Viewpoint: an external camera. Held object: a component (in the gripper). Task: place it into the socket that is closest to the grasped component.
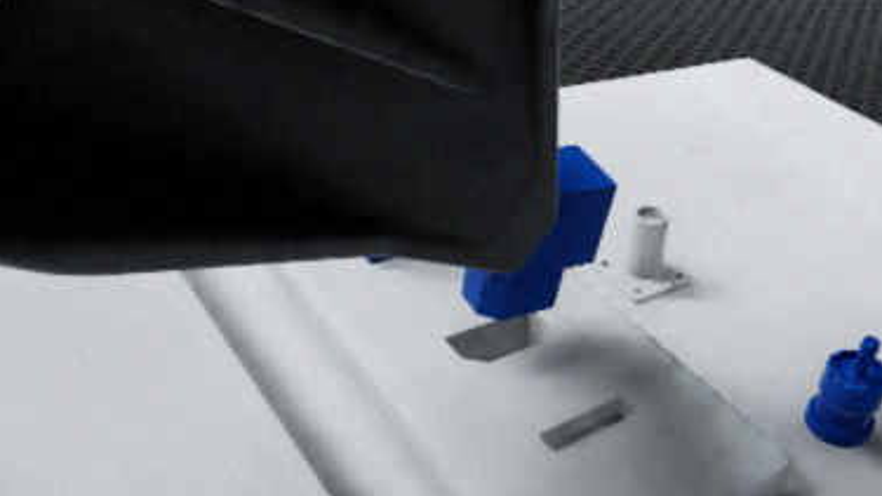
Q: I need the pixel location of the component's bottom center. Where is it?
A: x=515, y=299
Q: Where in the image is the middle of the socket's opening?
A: x=503, y=336
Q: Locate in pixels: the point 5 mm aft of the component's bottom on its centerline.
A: x=519, y=277
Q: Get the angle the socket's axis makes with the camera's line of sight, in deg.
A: 51
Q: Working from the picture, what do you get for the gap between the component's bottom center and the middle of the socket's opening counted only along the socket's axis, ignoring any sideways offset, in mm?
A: 9.1
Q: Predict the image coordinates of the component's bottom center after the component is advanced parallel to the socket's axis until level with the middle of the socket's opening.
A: x=514, y=338
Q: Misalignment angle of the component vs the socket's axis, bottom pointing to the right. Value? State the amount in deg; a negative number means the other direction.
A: -9
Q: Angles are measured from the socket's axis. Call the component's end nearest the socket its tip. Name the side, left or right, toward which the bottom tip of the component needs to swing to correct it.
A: right
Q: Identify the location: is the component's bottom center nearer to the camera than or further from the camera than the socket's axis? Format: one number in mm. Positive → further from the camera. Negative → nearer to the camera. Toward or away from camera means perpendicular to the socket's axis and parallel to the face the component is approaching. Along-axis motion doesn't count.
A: -0.6
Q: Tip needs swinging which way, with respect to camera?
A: Toward the camera.
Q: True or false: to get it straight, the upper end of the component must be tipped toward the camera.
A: False
